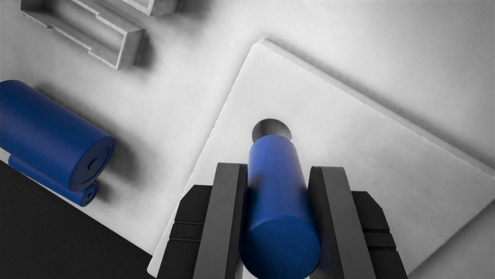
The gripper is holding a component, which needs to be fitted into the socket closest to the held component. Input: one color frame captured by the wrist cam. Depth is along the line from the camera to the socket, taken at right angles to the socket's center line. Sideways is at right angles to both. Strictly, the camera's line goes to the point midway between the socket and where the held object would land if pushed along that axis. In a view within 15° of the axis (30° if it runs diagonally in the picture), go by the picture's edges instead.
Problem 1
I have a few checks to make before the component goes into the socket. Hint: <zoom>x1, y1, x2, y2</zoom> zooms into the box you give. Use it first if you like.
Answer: <zoom>140, 0, 390, 250</zoom>
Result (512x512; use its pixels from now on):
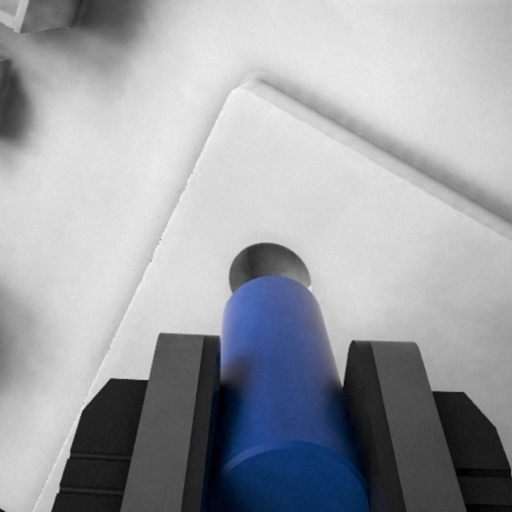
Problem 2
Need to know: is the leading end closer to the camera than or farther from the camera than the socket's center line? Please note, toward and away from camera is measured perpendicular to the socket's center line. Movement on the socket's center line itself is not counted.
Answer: closer
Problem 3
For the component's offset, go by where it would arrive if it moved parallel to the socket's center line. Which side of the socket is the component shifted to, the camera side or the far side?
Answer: The camera side, 8.6 mm.
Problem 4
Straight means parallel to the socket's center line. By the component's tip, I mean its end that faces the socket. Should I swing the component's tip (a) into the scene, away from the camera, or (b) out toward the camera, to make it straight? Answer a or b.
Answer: b
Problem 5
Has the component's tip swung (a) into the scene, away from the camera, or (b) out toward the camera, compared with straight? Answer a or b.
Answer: a
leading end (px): (272, 322)
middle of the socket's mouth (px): (269, 282)
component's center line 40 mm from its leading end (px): (284, 462)
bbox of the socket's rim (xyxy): [229, 243, 310, 320]
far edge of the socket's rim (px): (251, 314)
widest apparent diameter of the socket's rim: 84 px
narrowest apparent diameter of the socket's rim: 73 px
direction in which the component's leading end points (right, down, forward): [0.04, -0.32, 0.95]
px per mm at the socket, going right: 5.0
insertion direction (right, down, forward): [0.30, -0.40, 0.87]
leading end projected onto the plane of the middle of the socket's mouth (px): (306, 258)
